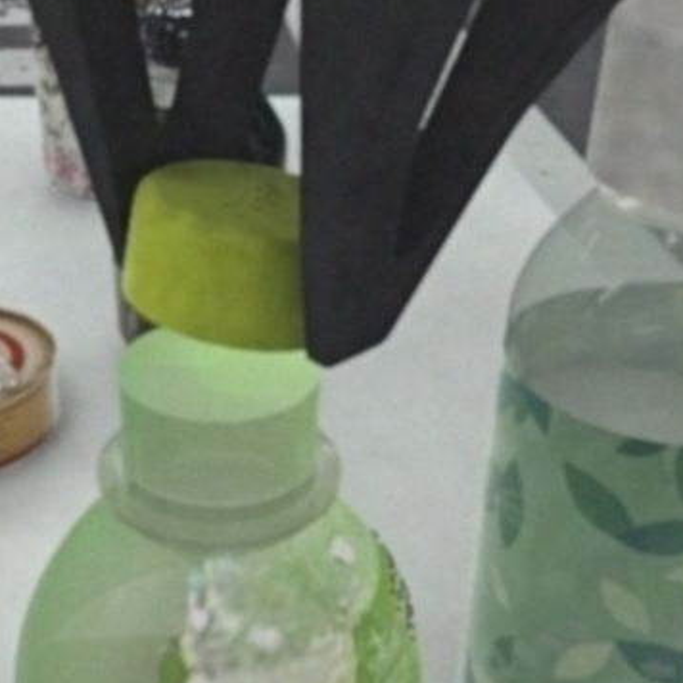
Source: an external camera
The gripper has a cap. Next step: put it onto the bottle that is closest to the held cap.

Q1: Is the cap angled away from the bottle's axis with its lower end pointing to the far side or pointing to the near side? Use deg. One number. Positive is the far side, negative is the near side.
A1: -3

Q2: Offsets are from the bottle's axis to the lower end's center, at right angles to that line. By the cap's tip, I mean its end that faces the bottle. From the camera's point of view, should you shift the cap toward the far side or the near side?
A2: The near side

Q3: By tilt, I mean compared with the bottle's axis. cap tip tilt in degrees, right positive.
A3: -9
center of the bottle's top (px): [219, 365]
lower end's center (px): [238, 297]
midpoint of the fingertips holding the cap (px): [247, 307]
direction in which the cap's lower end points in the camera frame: [-0.17, 0.87, 0.45]
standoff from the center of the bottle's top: 6 mm
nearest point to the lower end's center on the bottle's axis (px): [219, 326]
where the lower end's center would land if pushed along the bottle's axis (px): [238, 335]
